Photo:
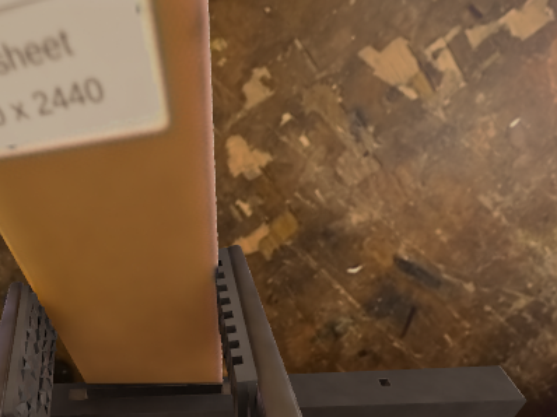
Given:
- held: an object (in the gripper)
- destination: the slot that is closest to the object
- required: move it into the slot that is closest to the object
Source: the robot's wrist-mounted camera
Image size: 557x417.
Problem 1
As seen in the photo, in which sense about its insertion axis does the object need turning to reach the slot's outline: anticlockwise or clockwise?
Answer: anticlockwise
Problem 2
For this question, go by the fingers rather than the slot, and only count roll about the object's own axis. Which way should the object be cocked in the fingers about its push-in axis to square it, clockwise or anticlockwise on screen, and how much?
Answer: anticlockwise, 8°
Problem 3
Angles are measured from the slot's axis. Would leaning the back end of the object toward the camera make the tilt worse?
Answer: Yes
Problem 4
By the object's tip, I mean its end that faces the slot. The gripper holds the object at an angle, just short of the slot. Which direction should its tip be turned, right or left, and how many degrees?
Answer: Left, 7 degrees
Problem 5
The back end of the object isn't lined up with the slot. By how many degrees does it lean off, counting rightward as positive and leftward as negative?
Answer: -7°
